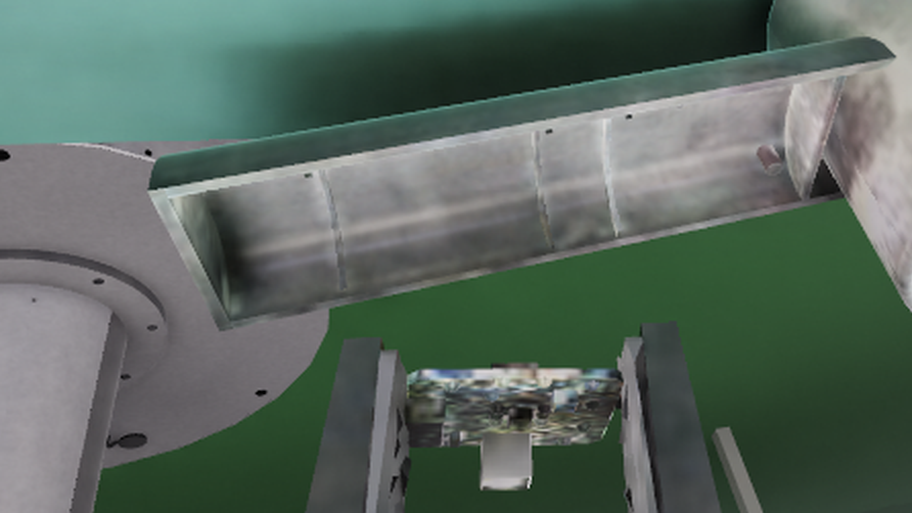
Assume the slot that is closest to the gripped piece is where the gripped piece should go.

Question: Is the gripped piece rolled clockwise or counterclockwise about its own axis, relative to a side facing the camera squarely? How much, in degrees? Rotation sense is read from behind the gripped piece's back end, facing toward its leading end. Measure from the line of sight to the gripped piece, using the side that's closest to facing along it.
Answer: Clockwise, 5 deg
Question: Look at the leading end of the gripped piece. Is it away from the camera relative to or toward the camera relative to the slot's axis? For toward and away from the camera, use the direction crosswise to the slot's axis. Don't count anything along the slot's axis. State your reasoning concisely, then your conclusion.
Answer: Leading end at x=513, y=373, slot at x=534, y=199
Gap along the axis ≈ 18.6 mm
Pushed straight in, it lands at x=488, y=256
Its miss has a component of 42.7 px away from the camera
Scale that way ≈ 4.17 px/mm
Offset = 42.7 / 4.17 = 10.2 mm
Answer: Away
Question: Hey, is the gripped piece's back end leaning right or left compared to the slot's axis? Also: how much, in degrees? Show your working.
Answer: Leading end at x=513, y=373
10 mm back along its center line: x=513, y=452
If it were straight, that would be at x=529, y=448
The difference has a component of 16.1 px left
At about 8.32 px/mm, that's 16.1 / 8.32 = 1.9 mm
Its back end leans asin(1.9 / 10) = 11° that way, so its leading end points right
Answer: Left, 11 deg
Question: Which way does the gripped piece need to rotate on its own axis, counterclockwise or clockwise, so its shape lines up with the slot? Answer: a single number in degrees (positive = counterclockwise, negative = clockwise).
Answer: +7
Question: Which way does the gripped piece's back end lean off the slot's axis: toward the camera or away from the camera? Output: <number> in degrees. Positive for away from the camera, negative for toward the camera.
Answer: +2
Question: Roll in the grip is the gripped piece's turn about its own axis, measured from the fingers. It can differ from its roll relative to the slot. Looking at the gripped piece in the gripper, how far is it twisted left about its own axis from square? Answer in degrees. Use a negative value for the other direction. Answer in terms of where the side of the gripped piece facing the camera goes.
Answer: -7
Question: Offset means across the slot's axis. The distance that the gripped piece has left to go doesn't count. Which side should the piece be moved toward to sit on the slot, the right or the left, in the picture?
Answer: right
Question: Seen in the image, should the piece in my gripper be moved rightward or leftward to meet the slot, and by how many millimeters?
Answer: Rightward, 8.2 mm
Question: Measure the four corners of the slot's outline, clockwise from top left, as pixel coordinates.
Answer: x=167, y=197, x=840, y=75, x=802, y=200, x=229, y=322
